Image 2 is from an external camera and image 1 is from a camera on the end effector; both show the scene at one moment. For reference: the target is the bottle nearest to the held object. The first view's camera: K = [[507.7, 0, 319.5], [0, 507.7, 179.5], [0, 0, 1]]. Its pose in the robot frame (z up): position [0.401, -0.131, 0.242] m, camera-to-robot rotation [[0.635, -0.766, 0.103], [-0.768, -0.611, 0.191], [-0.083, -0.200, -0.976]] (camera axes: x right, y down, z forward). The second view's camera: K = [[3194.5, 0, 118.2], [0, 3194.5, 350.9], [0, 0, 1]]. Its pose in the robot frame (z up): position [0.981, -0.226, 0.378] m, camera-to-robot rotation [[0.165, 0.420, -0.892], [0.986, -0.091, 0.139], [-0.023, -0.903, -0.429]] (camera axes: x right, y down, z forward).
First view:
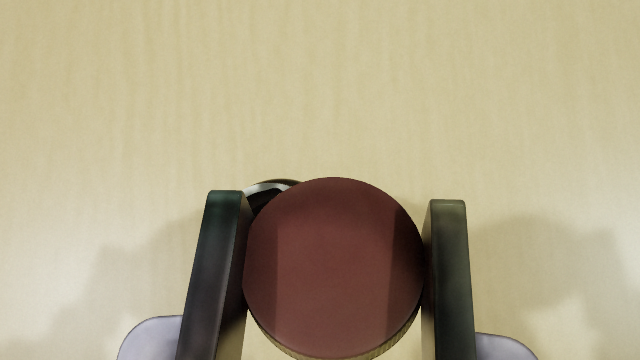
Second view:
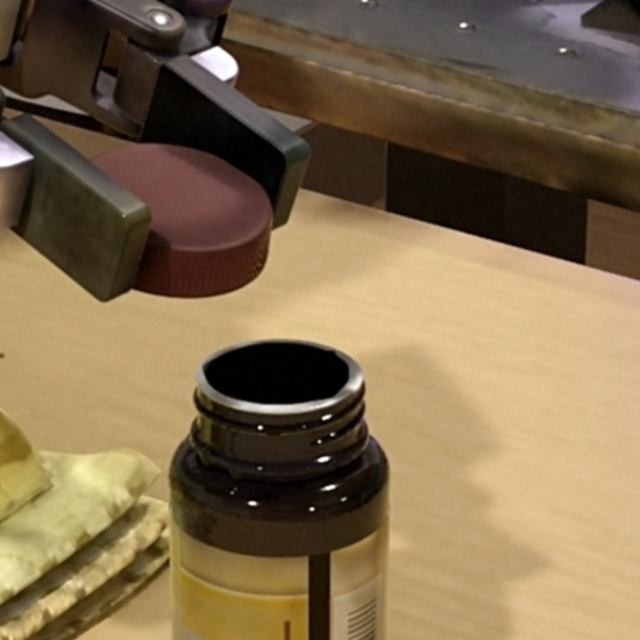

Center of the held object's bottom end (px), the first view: (333, 273)
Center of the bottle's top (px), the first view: (267, 238)
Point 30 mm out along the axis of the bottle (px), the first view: (245, 227)
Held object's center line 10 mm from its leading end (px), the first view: (331, 261)
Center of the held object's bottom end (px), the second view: (165, 240)
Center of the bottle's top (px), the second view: (279, 373)
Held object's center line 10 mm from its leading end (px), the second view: (173, 198)
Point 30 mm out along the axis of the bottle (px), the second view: (278, 241)
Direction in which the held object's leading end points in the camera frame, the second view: [-0.15, 0.81, 0.56]
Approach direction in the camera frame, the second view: [0.02, 0.90, 0.43]
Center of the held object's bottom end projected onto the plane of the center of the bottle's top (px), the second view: (168, 395)
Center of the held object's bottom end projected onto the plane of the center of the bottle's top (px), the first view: (340, 275)

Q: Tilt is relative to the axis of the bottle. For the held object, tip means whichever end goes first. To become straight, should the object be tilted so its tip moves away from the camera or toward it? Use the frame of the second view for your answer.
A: It should be tilted so its tip moves toward the camera.

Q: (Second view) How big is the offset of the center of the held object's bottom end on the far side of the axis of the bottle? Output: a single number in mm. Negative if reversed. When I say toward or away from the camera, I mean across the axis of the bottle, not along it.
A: -10.0

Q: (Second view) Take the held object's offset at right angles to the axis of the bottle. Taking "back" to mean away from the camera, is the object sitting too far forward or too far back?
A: too far forward

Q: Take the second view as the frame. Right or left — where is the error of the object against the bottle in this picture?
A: Left

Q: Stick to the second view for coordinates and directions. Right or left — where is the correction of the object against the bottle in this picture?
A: Right
